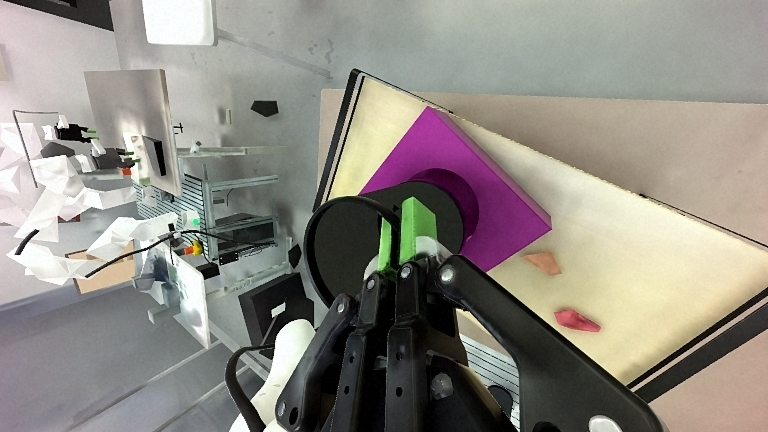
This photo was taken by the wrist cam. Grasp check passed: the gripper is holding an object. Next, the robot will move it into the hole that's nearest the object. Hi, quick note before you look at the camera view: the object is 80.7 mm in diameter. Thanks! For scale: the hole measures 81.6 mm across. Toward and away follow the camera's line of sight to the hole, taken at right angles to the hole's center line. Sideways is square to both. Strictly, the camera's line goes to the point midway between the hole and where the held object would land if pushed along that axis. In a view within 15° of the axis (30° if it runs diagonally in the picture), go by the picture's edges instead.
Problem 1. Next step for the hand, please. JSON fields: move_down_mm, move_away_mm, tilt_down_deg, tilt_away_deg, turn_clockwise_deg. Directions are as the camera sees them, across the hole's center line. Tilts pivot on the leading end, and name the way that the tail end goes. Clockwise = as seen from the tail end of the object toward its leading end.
{"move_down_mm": -5.0, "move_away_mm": -5.1, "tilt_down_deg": -1, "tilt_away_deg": 0, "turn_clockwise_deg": 0}

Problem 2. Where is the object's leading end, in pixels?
[421, 225]

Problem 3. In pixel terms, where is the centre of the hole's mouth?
[435, 211]

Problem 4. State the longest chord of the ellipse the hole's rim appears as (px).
85

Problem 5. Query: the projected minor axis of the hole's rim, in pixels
79

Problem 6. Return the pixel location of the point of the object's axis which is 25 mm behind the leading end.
[408, 232]

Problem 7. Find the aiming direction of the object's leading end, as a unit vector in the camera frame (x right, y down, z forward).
[0.51, -0.21, 0.83]

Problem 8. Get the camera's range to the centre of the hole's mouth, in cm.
25.1 cm

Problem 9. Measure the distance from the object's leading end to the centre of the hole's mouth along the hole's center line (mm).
29.8

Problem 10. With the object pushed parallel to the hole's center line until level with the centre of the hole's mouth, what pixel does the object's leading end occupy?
[433, 218]
